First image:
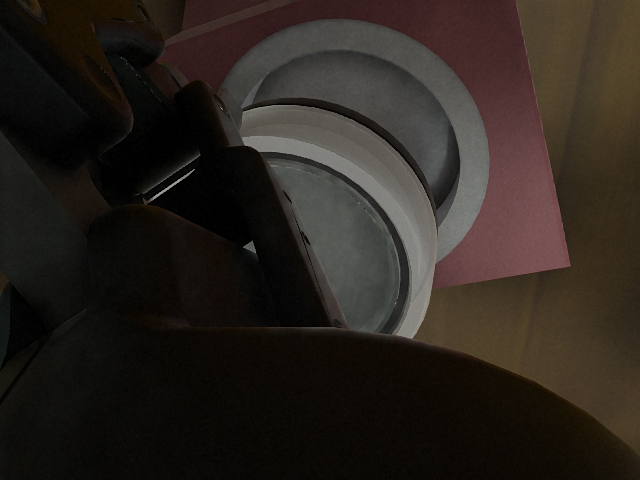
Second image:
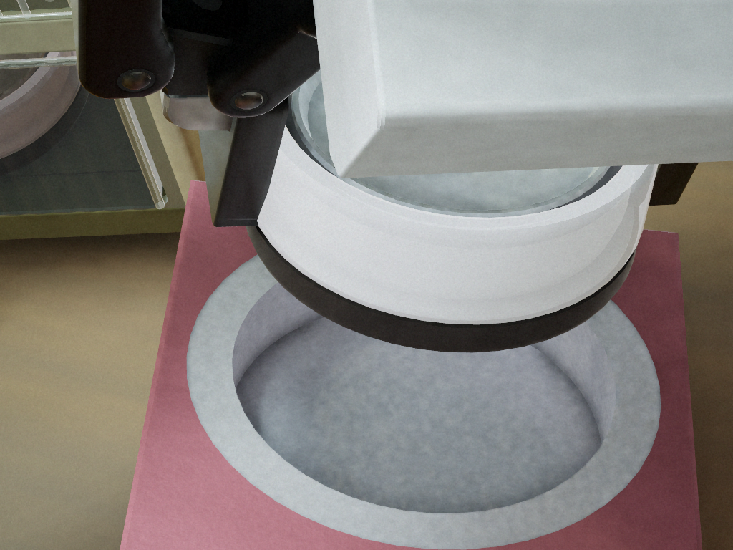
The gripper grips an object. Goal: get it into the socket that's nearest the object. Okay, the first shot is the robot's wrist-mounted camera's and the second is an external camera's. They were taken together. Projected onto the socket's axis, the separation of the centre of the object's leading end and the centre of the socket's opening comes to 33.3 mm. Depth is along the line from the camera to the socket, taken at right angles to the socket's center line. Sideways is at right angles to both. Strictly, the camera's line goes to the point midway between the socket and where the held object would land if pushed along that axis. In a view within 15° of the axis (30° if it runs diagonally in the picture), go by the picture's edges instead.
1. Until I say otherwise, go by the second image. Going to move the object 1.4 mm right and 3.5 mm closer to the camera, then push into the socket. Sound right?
Yes. It's already straight, so go ahead.
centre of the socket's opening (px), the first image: (341, 166)
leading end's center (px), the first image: (307, 221)
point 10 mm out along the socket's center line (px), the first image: (335, 179)
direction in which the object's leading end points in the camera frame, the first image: [0.23, -0.48, 0.84]
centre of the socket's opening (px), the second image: (424, 371)
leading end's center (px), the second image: (438, 222)
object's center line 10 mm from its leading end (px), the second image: (445, 178)
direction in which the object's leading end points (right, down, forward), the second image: [-0.10, 0.76, 0.65]
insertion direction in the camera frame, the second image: [-0.09, 0.75, 0.65]
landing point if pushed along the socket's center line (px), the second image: (419, 357)
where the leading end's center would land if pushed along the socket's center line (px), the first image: (332, 172)
